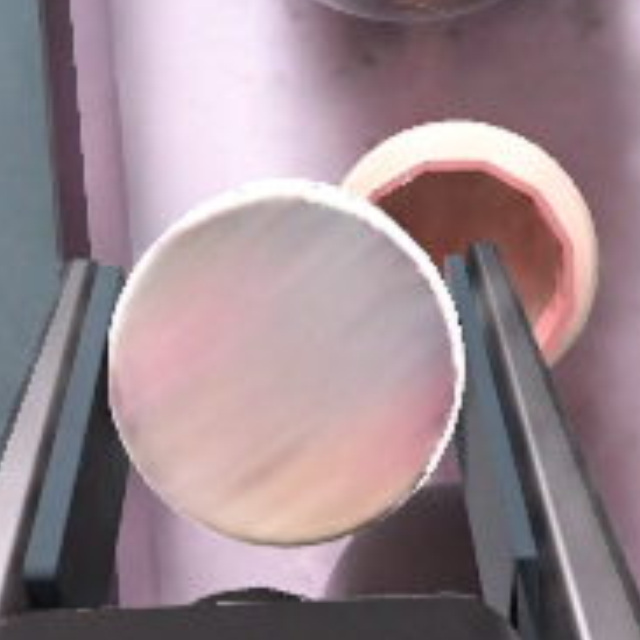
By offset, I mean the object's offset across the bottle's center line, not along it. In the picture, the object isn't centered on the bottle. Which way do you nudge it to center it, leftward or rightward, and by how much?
Rightward, 22.1 mm

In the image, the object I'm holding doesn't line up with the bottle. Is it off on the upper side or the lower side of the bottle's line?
lower

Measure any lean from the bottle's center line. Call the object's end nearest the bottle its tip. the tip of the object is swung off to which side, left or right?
left
